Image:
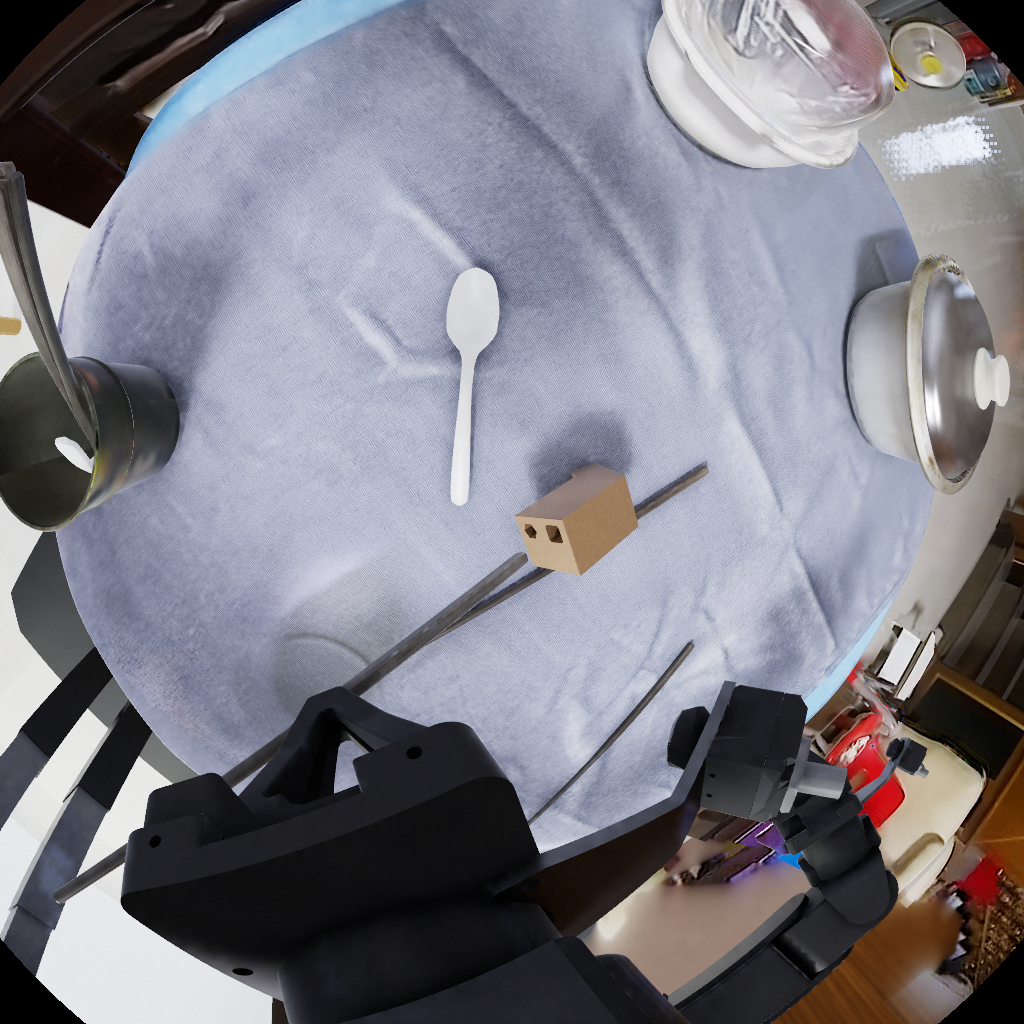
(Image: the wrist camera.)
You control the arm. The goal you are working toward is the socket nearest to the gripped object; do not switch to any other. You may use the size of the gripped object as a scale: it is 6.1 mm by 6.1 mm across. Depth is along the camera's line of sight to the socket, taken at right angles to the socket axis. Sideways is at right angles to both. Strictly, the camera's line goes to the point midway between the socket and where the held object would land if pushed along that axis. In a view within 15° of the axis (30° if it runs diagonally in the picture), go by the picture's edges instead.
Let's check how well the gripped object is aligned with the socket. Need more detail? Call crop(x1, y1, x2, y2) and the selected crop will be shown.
crop(470, 470, 620, 620)
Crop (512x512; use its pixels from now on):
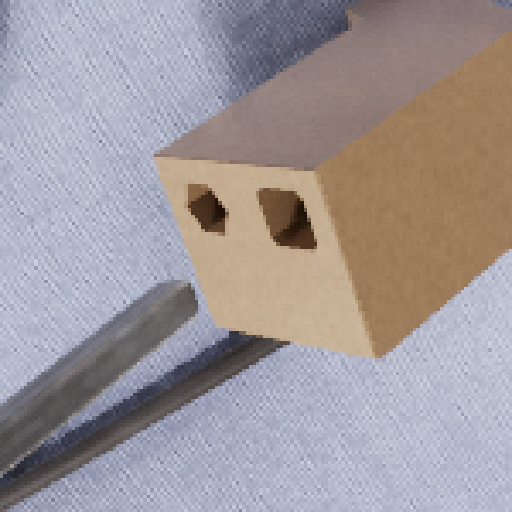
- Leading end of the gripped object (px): x=185, y=293
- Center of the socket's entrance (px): x=286, y=219
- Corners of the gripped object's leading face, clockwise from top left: x=164, y=277, x=193, y=275, x=206, y=309, x=177, y=311
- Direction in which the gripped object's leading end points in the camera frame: [0.59, -0.40, 0.70]
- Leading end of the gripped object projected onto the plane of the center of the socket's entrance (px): x=307, y=205
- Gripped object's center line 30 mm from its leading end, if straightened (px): x=30, y=403
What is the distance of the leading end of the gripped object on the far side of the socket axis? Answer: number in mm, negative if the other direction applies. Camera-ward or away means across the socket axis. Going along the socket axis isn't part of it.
-6.6
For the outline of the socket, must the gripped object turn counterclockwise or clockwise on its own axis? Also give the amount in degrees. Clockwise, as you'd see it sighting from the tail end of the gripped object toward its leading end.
Can't tell exactly from this view: somewhere between 25° clockwise and 11° counterclockwise. I'd look again from closer, or from another side.
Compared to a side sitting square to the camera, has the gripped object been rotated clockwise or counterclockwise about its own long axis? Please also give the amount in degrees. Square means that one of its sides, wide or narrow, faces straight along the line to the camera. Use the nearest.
Unclear from this view: somewhere between 53° clockwise and 16° clockwise. I'd look again from closer, or from another side.
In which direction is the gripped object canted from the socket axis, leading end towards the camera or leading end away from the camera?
Away
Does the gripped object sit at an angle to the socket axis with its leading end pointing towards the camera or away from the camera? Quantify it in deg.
Away, 12°
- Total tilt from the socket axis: 13°
